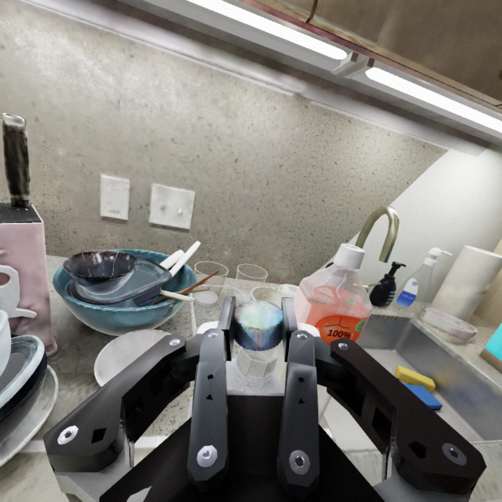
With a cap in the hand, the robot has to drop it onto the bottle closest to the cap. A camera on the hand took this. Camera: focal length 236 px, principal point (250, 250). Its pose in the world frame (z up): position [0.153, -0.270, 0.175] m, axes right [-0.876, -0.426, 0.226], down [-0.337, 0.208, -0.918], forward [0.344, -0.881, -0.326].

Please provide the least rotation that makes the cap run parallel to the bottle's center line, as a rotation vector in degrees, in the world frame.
[5, -12, 0]
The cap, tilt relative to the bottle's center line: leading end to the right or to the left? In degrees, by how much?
13 deg right
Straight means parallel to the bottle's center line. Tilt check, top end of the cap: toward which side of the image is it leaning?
Left
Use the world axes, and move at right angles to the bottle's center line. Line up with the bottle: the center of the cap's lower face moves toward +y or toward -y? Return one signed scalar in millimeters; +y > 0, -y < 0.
-6.1
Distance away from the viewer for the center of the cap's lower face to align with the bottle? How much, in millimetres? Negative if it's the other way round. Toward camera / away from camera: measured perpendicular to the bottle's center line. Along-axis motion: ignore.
5.4
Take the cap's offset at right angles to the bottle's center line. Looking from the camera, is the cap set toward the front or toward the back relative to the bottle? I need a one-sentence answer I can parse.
It is set toward the front.
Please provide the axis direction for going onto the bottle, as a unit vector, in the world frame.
[0.00, 0.00, -1.00]
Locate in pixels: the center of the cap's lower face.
(257, 333)
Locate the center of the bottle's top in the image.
(259, 348)
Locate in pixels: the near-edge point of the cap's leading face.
(252, 351)
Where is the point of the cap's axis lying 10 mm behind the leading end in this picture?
(258, 320)
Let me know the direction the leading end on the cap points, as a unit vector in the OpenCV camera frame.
[-0.01, 0.95, 0.32]
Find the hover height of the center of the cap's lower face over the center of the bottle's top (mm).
15.4
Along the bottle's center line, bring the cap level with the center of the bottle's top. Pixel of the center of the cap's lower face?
(252, 351)
